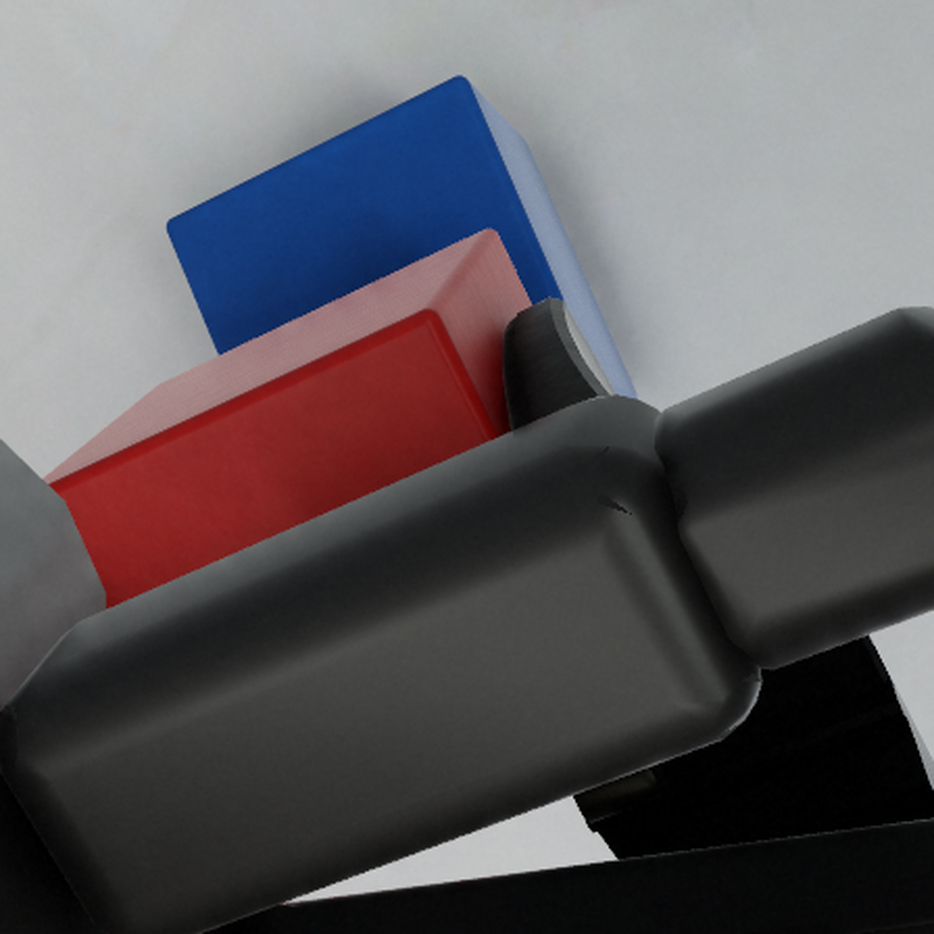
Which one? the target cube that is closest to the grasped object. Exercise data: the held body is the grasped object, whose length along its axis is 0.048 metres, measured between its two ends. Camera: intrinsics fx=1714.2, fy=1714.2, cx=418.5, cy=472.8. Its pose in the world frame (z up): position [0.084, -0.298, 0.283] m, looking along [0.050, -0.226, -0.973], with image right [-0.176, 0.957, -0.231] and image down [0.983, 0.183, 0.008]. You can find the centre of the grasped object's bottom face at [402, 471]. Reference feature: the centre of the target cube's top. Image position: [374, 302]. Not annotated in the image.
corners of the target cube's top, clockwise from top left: [158, 220], [462, 68], [603, 390], [287, 531]
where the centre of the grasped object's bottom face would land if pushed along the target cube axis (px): [446, 470]
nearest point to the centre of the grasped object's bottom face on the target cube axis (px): [323, 285]

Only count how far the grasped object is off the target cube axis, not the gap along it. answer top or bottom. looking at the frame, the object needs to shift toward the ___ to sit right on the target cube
top

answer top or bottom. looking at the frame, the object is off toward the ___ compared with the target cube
bottom

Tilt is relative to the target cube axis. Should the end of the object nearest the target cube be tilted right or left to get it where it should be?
right

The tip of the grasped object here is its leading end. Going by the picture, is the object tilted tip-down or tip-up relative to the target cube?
tip-up

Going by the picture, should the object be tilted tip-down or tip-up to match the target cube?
tip-down

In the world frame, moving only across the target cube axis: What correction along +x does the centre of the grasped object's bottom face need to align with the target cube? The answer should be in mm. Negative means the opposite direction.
-21

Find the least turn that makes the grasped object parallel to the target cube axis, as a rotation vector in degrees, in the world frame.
[6, -16, 0]

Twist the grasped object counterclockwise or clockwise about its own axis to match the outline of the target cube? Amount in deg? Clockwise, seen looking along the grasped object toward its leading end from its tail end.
0°

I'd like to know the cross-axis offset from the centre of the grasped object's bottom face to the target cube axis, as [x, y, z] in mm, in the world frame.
[-21.3, -14.4, 0.0]
